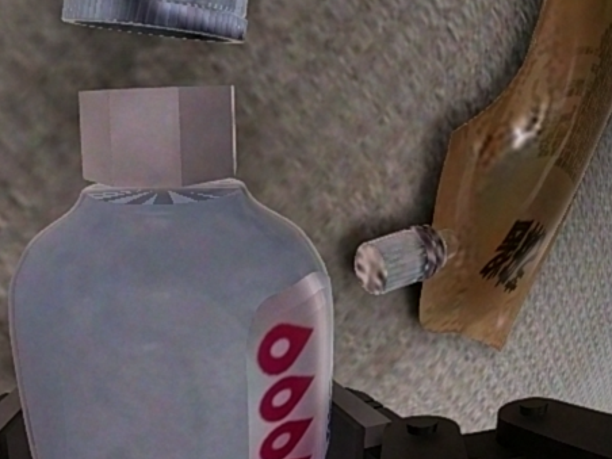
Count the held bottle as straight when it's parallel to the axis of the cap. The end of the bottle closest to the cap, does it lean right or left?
It leans left.

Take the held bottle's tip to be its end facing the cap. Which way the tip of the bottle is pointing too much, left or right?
It points too much to the left.

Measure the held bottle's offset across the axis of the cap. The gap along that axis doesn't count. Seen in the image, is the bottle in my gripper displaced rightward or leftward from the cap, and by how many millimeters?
Rightward, 2.1 mm

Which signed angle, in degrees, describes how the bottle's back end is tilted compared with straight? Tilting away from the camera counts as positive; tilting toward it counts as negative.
-5°
